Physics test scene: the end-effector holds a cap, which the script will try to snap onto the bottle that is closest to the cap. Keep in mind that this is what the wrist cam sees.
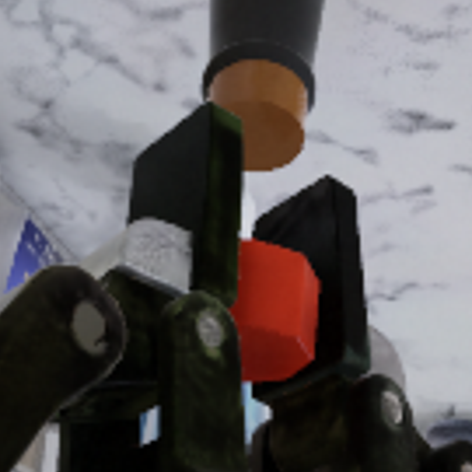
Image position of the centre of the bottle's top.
(254, 137)
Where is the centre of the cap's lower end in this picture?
(244, 275)
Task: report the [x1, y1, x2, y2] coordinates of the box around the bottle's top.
[203, 99, 304, 172]
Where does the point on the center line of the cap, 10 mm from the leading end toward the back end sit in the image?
(241, 331)
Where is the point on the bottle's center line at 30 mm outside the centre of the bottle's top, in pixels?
(244, 259)
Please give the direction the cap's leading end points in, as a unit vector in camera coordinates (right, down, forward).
[0.04, -0.80, 0.60]
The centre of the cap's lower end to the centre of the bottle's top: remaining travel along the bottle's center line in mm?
37 mm
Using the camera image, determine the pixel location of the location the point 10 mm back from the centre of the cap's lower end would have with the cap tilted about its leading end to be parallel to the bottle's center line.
(240, 327)
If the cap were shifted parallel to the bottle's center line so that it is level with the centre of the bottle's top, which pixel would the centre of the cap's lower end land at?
(257, 122)
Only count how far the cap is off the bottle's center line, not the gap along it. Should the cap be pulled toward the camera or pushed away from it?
pushed
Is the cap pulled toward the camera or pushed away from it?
pulled
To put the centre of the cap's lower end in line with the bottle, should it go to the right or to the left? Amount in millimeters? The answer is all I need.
0 mm
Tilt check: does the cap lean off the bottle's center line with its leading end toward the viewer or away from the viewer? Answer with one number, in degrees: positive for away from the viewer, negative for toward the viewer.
-8
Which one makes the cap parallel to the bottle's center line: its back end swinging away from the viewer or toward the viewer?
toward
